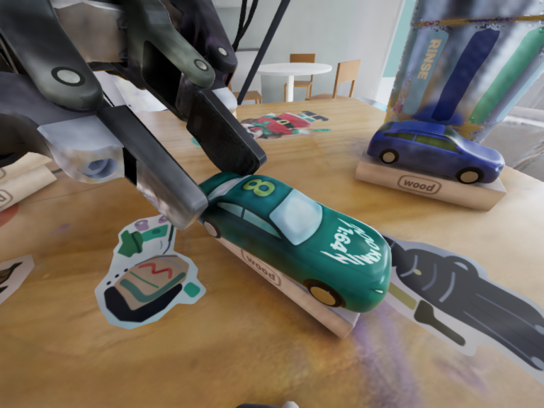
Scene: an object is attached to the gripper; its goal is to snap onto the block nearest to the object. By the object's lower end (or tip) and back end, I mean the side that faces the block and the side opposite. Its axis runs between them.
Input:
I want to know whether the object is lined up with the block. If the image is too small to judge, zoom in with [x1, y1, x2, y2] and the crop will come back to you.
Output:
[130, 98, 440, 408]
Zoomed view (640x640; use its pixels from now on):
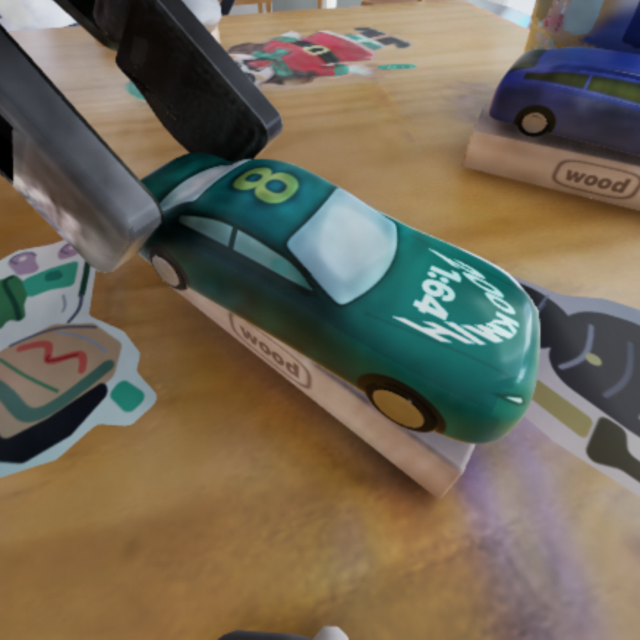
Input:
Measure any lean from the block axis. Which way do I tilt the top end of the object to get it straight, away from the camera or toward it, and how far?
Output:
Toward the camera, 2 degrees
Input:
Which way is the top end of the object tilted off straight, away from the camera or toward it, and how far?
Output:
Away from the camera, 2 degrees
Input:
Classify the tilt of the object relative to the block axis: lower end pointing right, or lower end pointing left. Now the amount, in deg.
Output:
left, 1°
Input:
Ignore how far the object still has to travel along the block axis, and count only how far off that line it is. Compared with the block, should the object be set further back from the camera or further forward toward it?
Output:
Further back
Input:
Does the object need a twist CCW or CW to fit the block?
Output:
It needs a 6° twist CW.
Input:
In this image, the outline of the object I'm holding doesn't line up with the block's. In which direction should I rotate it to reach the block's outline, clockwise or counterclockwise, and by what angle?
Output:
Clockwise, 6°.
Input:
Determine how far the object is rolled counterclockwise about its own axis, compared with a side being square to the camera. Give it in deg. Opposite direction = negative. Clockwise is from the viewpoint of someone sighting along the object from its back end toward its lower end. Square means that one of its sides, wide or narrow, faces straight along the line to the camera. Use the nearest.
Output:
-31
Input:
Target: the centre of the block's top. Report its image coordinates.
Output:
(305, 288)
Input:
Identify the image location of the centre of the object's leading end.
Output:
(303, 290)
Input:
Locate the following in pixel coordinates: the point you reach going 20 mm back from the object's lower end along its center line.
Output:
(305, 204)
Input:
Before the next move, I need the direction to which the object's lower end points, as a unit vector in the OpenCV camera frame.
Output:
[0.00, 0.77, 0.64]
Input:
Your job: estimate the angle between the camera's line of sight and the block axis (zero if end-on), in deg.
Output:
38°
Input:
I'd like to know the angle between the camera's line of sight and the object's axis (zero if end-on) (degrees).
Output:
40°
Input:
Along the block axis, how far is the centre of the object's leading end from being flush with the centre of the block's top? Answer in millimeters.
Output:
6.4 mm
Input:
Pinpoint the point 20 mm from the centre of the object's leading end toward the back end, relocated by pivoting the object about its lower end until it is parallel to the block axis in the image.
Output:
(302, 207)
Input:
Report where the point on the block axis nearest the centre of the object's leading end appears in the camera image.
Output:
(305, 267)
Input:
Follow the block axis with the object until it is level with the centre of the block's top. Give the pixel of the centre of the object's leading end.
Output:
(303, 310)
